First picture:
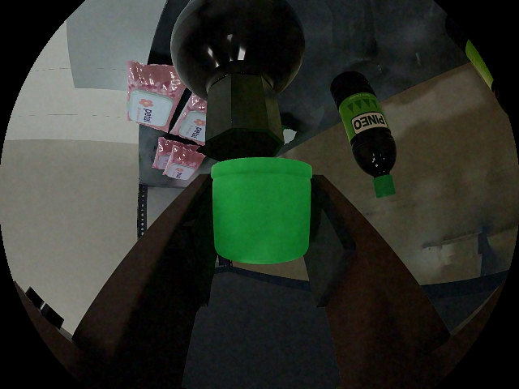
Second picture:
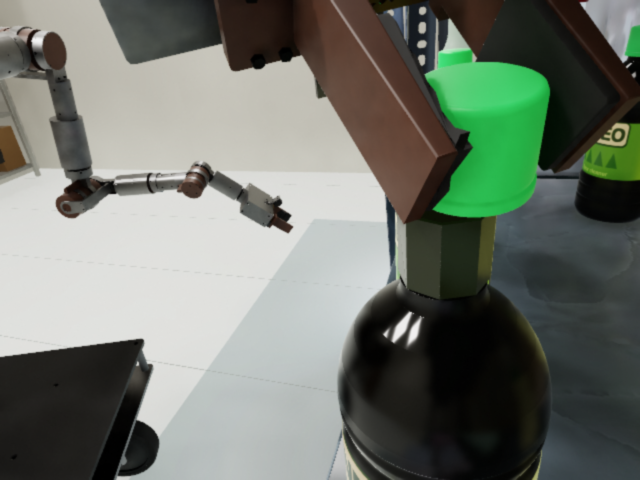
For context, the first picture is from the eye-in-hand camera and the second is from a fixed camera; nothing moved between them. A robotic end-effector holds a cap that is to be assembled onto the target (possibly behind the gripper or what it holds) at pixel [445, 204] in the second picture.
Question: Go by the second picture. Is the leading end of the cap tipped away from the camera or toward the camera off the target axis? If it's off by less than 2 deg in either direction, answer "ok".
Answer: away

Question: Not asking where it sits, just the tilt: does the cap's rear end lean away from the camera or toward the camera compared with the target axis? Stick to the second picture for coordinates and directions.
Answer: toward

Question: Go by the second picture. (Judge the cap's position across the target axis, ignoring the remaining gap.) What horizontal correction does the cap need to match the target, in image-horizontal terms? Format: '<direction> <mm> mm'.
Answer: left 5.3 mm

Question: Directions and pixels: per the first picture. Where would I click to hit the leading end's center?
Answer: (261, 168)

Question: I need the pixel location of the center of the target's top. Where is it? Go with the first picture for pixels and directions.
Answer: (244, 149)

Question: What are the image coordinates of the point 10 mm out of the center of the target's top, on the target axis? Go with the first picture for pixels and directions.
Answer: (246, 180)

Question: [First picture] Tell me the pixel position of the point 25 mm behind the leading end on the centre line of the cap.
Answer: (261, 249)

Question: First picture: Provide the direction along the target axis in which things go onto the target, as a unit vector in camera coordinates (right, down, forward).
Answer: [-0.10, -0.97, 0.21]

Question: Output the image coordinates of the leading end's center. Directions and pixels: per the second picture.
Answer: (468, 181)

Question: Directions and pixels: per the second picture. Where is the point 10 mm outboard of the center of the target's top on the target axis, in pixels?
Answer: (447, 166)

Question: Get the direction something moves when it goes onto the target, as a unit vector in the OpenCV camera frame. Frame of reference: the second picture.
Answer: [0.09, 0.88, 0.46]

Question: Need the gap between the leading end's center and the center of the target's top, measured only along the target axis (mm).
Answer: 5.9 mm

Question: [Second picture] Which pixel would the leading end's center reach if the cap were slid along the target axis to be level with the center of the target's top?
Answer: (467, 203)

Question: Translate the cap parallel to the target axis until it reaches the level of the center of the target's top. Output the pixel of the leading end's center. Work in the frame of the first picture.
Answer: (259, 151)

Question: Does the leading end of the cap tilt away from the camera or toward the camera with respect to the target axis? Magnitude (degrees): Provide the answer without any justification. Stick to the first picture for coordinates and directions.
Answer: toward, 10 deg
